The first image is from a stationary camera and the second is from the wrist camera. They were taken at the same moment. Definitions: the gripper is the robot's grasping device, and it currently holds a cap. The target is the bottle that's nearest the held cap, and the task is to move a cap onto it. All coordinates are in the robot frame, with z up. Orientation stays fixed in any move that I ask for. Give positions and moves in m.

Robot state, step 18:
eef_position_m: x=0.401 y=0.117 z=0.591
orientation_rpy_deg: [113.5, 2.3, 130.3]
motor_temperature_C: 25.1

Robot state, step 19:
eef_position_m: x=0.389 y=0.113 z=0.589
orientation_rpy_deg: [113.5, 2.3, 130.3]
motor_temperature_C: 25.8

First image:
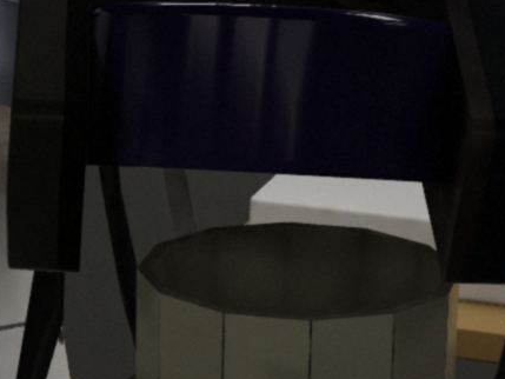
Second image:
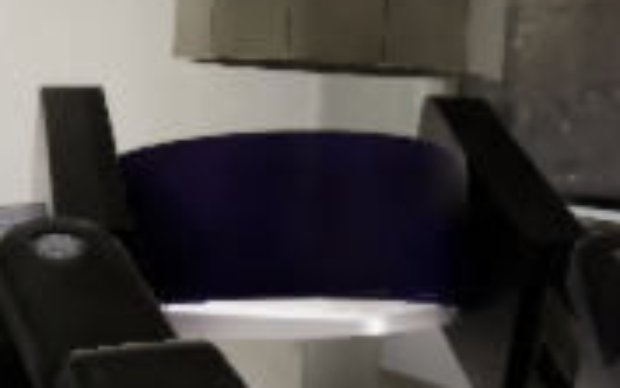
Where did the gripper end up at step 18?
x=0.401 y=0.117 z=0.591
